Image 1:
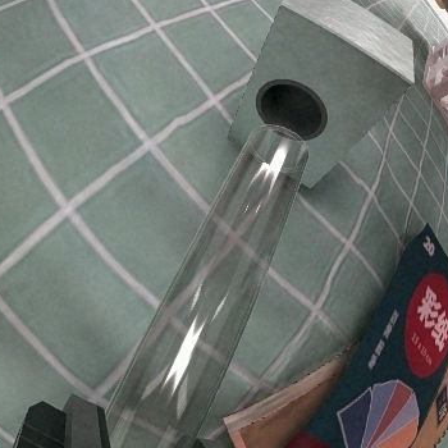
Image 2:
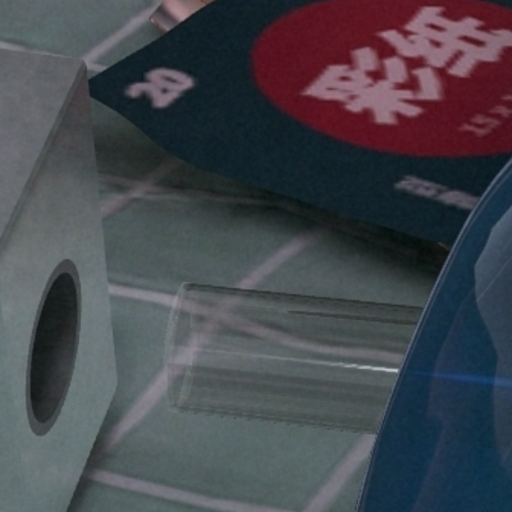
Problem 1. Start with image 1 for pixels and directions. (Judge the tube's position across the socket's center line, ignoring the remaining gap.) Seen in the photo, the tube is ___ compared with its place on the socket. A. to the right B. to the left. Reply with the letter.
A
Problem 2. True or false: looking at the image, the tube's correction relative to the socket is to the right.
False
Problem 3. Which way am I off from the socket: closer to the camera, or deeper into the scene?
Closer to the camera.
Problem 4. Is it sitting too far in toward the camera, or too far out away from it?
Too far in toward the camera
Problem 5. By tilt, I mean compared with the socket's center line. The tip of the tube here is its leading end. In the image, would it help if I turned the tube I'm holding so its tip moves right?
Yes
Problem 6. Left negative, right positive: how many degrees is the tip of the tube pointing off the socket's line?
-4°
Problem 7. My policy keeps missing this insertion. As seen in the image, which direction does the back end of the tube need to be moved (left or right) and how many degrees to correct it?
Left, 4 degrees
